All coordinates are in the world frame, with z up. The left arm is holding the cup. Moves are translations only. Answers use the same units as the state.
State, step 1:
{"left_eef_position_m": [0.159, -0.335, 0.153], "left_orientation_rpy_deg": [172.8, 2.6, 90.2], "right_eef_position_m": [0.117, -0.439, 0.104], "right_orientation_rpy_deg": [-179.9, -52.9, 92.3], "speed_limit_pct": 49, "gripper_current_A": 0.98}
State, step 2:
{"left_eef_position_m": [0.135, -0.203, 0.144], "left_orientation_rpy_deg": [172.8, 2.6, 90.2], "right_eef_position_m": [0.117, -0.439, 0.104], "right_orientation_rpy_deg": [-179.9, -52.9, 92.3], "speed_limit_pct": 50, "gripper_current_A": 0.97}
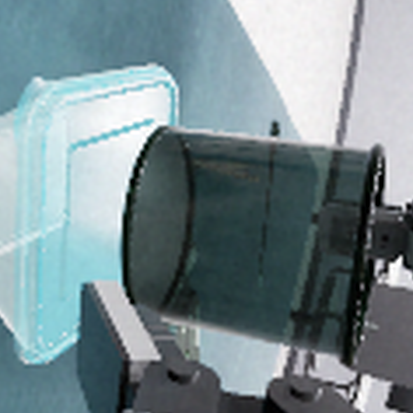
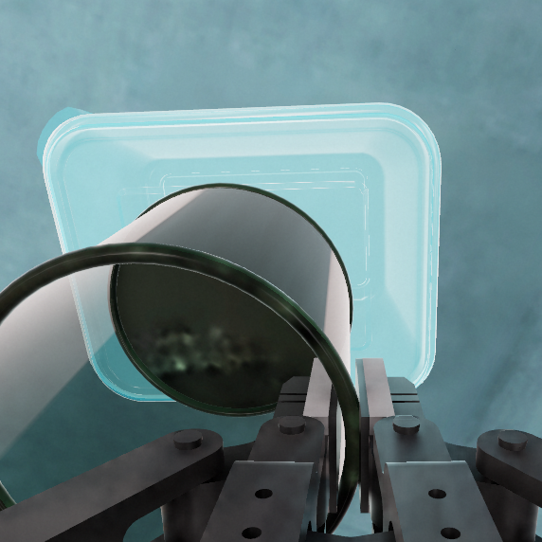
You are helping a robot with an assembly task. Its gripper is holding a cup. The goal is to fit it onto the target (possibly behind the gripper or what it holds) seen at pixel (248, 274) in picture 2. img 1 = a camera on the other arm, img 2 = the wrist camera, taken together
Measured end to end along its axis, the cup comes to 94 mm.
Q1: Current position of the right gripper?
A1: [0.117, -0.439, 0.104]
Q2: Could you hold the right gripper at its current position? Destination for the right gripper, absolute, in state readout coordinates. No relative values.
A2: [0.117, -0.439, 0.104]
